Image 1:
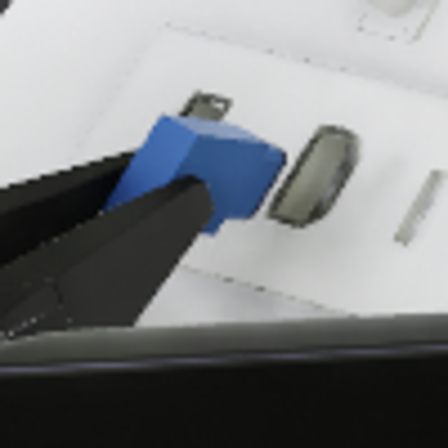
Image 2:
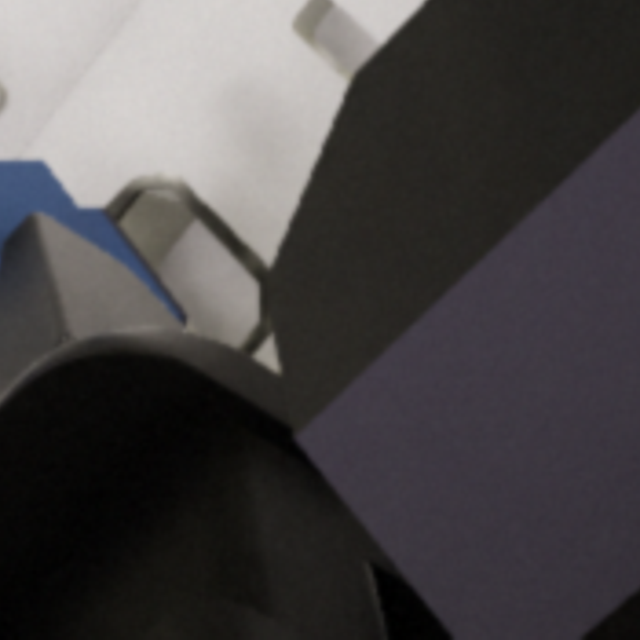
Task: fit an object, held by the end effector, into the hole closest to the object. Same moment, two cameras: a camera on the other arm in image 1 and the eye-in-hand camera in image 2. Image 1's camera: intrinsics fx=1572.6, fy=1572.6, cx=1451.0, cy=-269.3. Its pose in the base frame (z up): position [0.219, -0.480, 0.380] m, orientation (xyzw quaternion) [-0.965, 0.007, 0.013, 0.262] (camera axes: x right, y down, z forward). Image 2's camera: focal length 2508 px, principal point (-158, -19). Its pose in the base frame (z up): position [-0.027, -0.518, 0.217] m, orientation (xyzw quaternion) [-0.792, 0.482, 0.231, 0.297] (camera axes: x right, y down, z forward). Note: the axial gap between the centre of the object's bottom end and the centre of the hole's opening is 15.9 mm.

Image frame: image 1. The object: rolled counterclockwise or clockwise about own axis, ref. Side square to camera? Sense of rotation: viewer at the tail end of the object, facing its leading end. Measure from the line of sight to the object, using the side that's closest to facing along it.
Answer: Clockwise

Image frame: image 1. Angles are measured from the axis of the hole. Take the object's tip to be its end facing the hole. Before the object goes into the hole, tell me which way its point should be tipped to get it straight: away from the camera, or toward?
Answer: Away

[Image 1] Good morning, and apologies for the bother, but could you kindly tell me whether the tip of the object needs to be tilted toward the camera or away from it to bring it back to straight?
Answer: Away

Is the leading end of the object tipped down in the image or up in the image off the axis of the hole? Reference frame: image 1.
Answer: Up

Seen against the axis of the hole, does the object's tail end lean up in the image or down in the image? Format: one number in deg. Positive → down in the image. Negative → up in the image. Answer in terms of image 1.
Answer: 12

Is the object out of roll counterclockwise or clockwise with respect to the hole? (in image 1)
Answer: Clockwise

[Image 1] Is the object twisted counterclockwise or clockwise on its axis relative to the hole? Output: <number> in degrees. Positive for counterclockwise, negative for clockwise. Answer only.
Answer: -10
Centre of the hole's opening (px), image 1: (318, 176)
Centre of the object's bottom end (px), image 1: (259, 182)
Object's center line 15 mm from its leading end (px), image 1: (198, 176)
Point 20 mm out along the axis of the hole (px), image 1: (260, 153)
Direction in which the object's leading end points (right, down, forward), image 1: [0.19, 0.35, 0.92]
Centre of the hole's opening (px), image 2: (176, 279)
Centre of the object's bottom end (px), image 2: (117, 288)
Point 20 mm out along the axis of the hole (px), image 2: (54, 244)
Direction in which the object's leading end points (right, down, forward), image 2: [0.60, 0.04, 0.80]
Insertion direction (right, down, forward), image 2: [0.65, 0.25, 0.72]
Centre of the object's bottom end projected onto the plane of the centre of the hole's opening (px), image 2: (213, 315)
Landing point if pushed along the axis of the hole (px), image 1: (305, 200)

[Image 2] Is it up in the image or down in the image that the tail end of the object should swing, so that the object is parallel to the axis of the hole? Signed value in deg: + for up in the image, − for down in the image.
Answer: 11

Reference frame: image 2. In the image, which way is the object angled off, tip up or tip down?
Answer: Tip up
